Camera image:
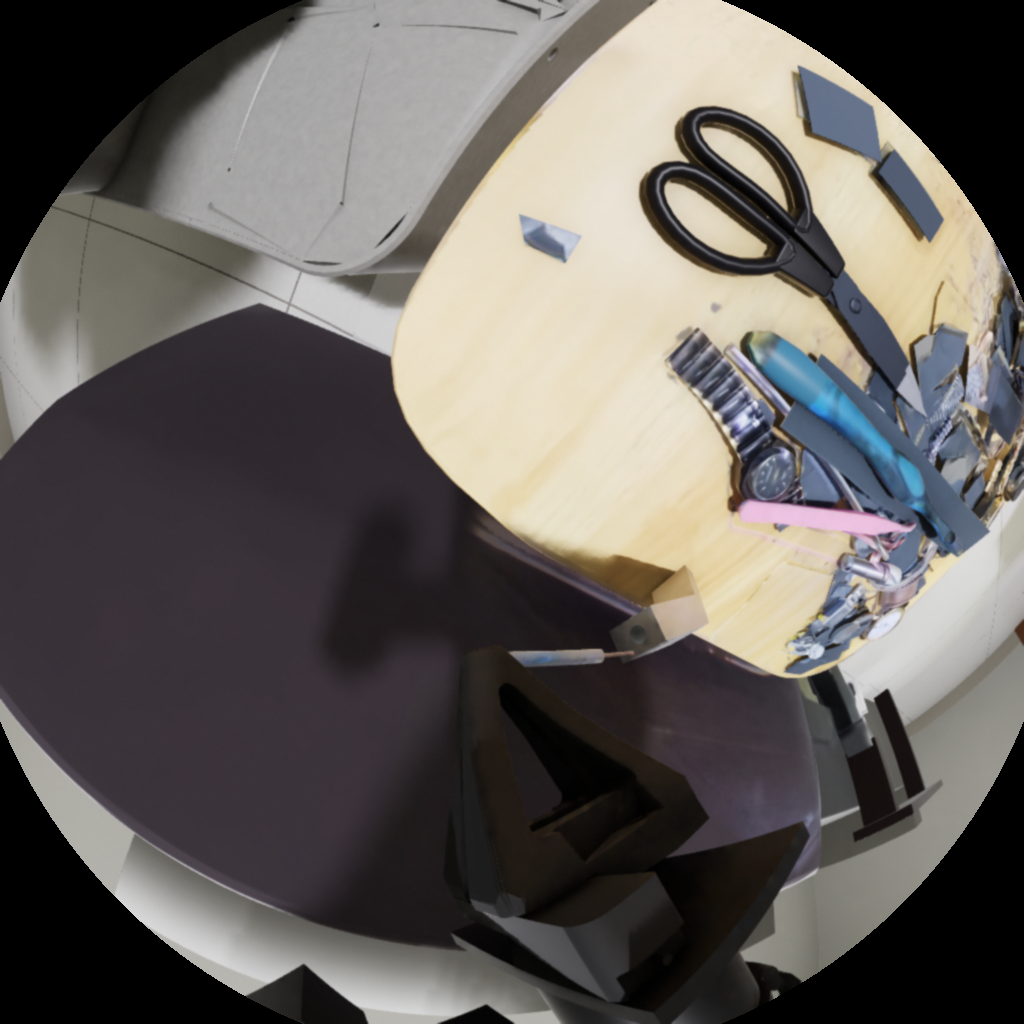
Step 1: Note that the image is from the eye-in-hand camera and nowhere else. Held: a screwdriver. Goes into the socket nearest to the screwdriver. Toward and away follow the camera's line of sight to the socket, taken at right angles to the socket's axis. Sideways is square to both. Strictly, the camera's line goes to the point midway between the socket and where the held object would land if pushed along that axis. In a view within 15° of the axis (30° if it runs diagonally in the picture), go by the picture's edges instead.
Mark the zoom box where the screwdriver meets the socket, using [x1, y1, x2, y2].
[560, 570, 690, 700]
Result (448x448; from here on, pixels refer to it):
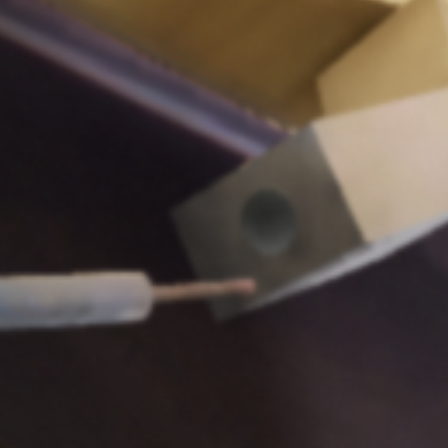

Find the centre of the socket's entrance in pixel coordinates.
(268,222)

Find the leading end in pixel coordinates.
(250,286)

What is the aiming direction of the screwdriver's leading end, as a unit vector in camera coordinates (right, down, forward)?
[0.96, 0.10, 0.26]

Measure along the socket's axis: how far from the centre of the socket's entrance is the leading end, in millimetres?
9.7 mm

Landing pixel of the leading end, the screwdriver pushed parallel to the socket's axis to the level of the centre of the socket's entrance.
(298,269)

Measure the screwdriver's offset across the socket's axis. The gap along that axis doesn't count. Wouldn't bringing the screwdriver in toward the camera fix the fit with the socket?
No

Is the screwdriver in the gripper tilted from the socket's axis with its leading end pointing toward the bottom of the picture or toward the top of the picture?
down

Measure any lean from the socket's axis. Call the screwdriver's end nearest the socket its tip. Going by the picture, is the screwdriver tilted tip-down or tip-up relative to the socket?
tip-down

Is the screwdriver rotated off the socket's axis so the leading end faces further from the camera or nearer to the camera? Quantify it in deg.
nearer, 18 degrees

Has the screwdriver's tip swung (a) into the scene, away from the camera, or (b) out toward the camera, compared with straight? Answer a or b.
b
